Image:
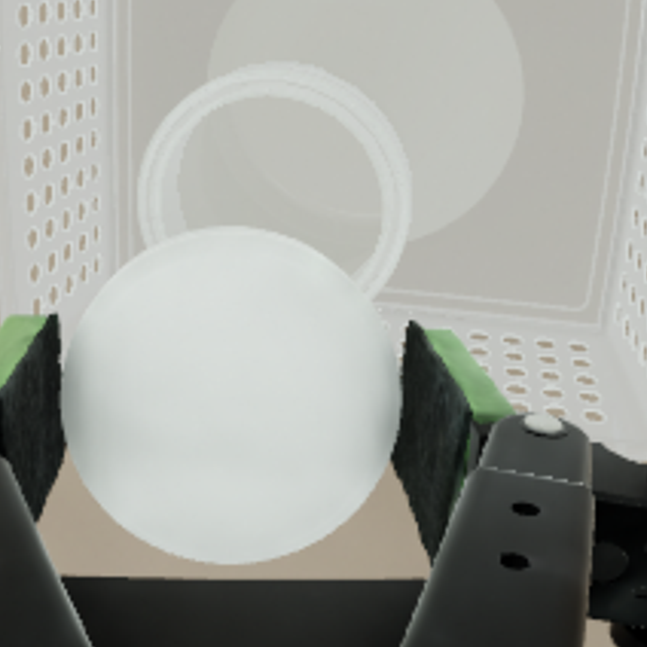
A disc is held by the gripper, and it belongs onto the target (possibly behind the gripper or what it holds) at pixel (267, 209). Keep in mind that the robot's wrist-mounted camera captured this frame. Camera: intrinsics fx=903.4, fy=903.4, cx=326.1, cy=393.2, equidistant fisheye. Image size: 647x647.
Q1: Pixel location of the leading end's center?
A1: [230, 387]

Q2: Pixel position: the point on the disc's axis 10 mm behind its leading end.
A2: [230, 403]

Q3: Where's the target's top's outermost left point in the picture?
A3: [133, 207]

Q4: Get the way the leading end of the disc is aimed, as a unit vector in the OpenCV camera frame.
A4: [-0.11, -0.26, 0.96]

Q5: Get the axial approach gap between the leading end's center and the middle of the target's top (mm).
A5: 9.8 mm

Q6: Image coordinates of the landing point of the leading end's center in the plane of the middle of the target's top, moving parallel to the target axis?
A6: [243, 362]

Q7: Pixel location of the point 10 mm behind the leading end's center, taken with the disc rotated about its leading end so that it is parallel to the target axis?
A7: [215, 415]

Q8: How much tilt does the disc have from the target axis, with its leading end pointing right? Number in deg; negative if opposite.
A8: -14

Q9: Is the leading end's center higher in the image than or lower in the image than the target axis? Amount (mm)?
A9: lower, 27.4 mm

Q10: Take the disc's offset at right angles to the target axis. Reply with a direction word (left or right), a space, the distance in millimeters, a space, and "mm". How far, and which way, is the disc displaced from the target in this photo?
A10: left 5.0 mm

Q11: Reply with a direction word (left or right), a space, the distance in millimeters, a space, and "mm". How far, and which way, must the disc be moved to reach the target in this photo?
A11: right 5.0 mm

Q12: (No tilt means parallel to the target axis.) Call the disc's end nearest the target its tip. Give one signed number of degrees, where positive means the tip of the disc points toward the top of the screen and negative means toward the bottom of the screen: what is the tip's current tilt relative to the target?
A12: -11
